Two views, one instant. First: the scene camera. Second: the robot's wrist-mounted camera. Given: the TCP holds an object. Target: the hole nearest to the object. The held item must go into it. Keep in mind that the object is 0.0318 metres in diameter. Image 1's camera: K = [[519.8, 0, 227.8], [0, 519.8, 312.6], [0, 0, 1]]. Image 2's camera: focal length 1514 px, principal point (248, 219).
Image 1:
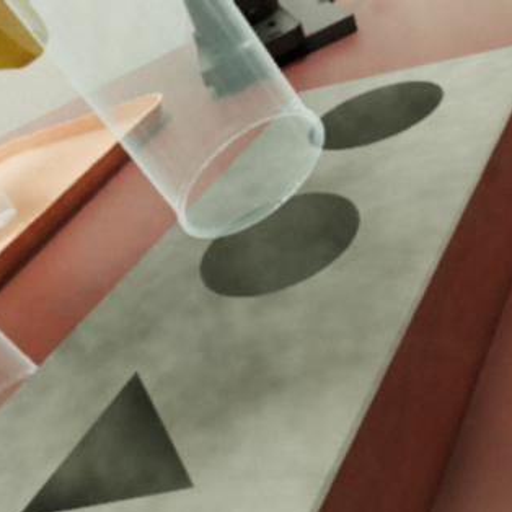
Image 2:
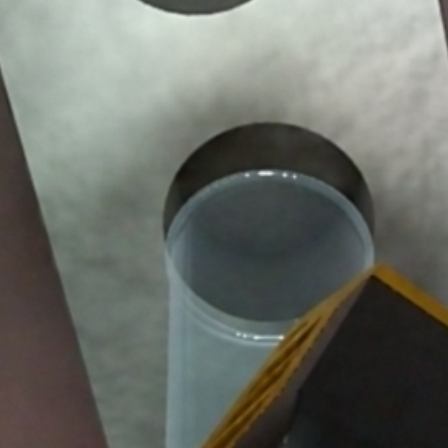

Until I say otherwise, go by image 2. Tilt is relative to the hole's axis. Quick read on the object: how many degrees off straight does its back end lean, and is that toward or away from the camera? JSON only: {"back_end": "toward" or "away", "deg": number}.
{"back_end": "away", "deg": 14}
